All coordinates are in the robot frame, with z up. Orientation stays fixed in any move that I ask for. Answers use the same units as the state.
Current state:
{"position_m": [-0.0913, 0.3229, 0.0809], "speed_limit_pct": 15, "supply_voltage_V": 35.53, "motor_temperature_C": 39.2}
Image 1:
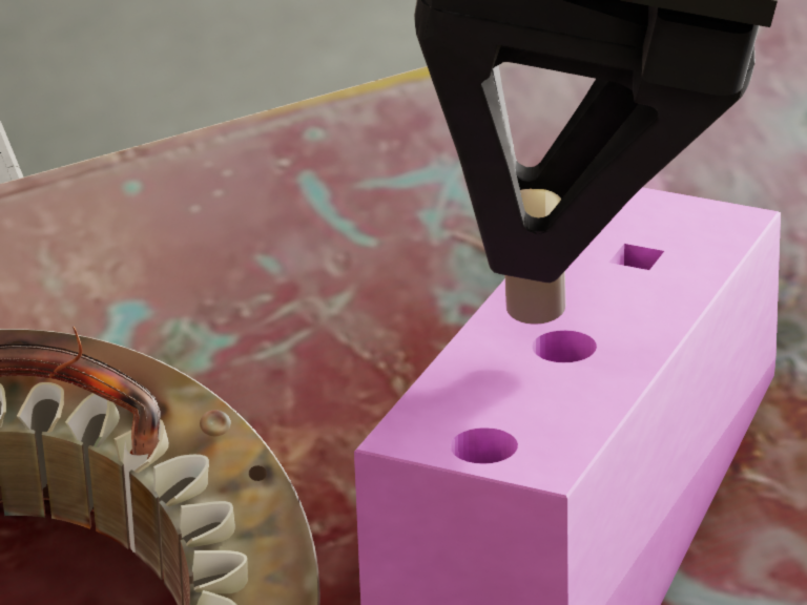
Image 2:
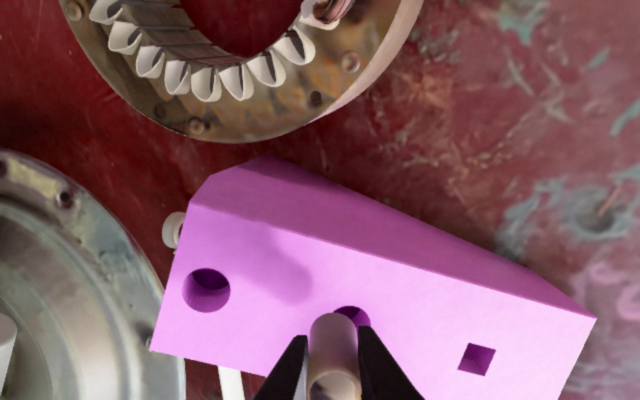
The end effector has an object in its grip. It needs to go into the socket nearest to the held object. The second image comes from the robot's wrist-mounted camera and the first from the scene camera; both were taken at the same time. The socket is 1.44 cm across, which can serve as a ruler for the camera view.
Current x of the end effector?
-0.0913 m
